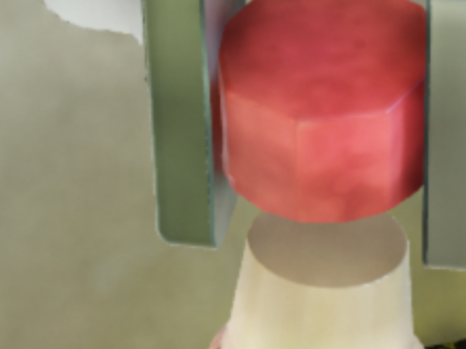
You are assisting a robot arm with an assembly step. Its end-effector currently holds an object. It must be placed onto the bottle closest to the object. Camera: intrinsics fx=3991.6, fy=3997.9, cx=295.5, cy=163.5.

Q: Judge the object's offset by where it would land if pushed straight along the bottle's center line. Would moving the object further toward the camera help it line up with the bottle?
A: No

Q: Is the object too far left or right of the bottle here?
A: left

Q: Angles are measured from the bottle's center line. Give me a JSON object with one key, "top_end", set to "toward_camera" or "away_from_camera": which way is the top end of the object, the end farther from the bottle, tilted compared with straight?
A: {"top_end": "toward_camera"}

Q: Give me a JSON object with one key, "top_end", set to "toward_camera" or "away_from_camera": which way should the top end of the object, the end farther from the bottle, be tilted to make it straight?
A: {"top_end": "away_from_camera"}

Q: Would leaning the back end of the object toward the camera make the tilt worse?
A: Yes

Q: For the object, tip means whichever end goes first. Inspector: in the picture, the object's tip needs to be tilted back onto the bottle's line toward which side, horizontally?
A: Left
